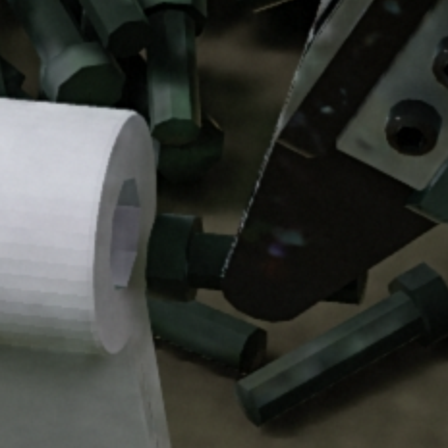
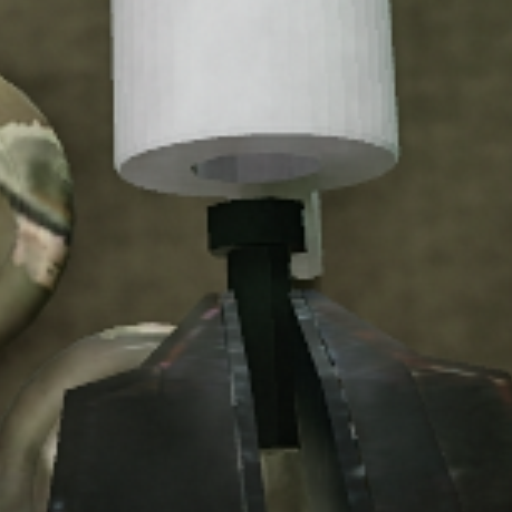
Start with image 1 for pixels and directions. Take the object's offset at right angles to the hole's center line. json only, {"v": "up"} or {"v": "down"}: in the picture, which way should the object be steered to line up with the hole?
{"v": "up"}
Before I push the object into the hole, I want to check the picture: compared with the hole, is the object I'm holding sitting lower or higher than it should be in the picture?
lower
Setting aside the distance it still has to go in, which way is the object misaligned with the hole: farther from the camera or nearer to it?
Farther
